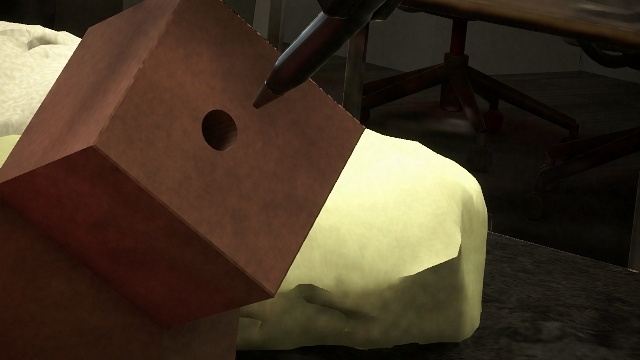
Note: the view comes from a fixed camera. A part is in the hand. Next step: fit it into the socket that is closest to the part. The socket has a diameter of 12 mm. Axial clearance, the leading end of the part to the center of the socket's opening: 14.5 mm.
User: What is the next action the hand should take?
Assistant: Swing the part's tail end 18° toward the bottom of the picture and 11° to the near side, pivoting on its leading end. Move the part 2.7 mm toward the bottom of the picture and 4.3 mm to the near side. Then slide it straight in.
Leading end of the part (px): [255, 105]
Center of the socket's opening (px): [219, 130]
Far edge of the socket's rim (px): [235, 123]
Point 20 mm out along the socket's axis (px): [258, 115]
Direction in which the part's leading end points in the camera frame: [-0.56, 0.52, 0.64]
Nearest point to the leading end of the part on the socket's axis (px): [247, 119]
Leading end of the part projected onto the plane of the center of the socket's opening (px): [227, 116]
